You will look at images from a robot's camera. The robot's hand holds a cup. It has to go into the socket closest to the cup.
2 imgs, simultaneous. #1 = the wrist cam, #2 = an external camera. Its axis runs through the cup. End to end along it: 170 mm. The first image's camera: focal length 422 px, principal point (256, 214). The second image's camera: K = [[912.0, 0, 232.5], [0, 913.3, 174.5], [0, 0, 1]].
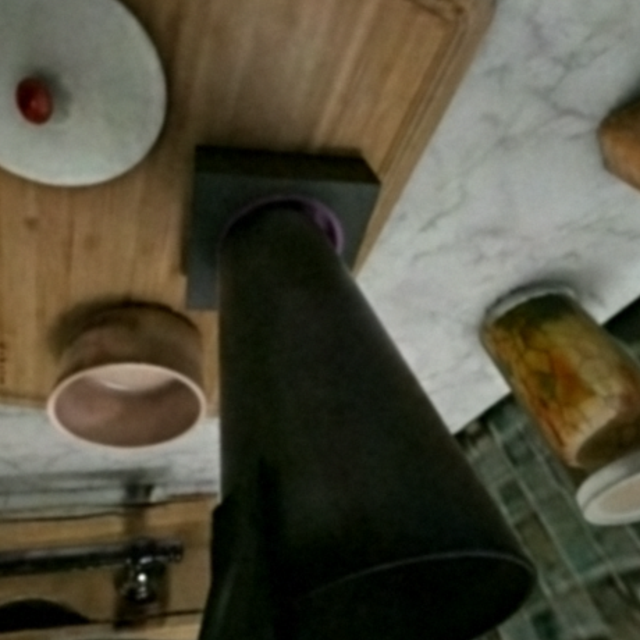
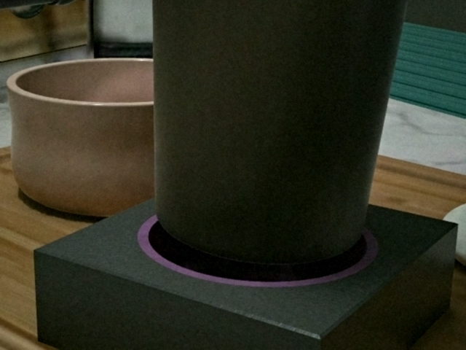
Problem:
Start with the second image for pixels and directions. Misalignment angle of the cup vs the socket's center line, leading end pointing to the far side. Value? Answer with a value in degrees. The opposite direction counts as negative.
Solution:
3
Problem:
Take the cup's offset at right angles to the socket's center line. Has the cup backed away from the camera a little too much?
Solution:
Yes
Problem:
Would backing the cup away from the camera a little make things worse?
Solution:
Yes
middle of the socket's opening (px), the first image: (279, 251)
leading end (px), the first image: (273, 258)
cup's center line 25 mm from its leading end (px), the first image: (281, 284)
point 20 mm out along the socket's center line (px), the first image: (285, 273)
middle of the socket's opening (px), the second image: (257, 237)
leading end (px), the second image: (258, 220)
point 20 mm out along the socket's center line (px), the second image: (258, 181)
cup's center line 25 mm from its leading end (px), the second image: (263, 152)
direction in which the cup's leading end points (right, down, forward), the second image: [-0.07, 0.93, 0.36]
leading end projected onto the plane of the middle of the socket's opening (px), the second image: (257, 231)
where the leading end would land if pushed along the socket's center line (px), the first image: (272, 254)
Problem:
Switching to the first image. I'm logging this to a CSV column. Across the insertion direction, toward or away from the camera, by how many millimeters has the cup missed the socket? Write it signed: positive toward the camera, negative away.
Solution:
-0.8
